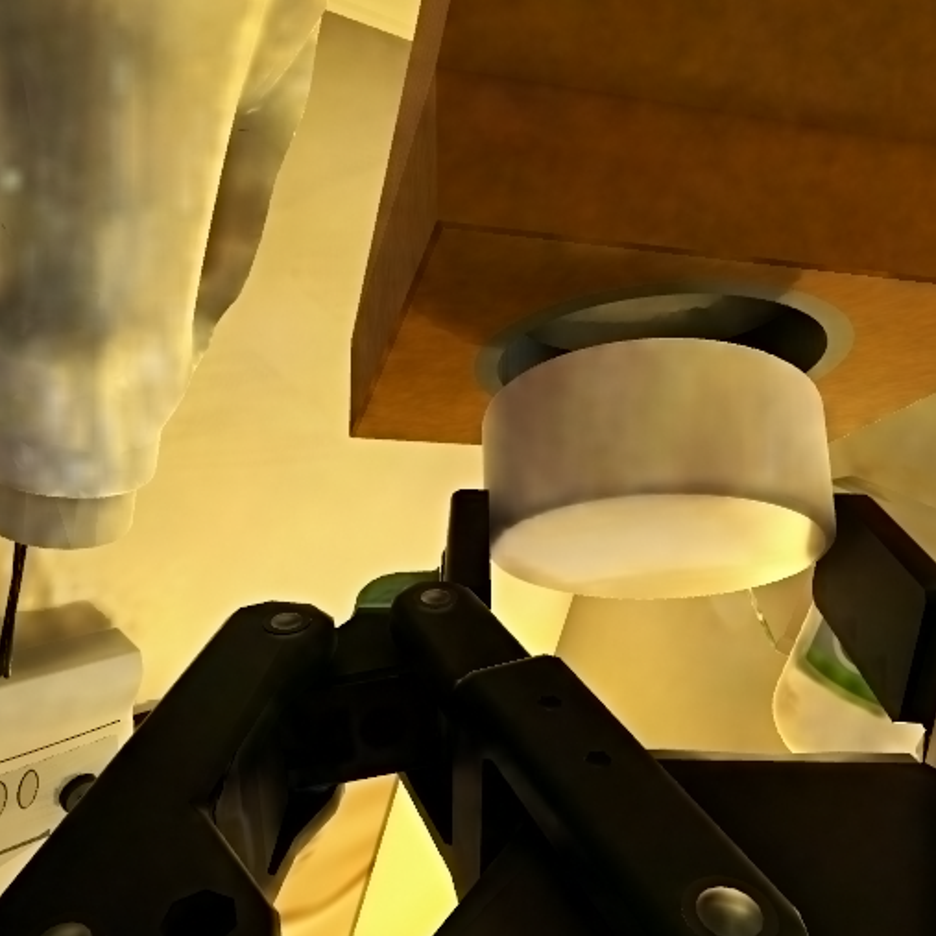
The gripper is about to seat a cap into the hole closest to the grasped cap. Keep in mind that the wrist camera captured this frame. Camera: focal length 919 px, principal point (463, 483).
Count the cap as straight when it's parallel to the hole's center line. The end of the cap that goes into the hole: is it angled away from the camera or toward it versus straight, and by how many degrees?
Away from the camera, 8°
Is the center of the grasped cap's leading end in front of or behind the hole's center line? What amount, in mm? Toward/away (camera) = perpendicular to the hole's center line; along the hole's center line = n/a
12.1 mm in front
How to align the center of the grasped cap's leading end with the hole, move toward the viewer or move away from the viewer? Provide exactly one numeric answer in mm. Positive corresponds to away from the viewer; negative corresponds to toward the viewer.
12.1
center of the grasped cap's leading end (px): (646, 420)
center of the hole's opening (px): (656, 365)
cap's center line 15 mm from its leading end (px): (650, 494)
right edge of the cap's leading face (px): (819, 407)
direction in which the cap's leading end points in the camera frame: [0.02, -0.92, 0.39]
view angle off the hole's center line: 69 degrees
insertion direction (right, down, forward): [-0.01, -0.97, 0.25]
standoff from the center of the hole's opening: 15.5 mm
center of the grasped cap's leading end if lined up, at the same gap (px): (661, 438)
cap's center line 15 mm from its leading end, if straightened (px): (651, 498)
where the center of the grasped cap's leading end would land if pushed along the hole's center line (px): (641, 344)
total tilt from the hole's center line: 8 degrees
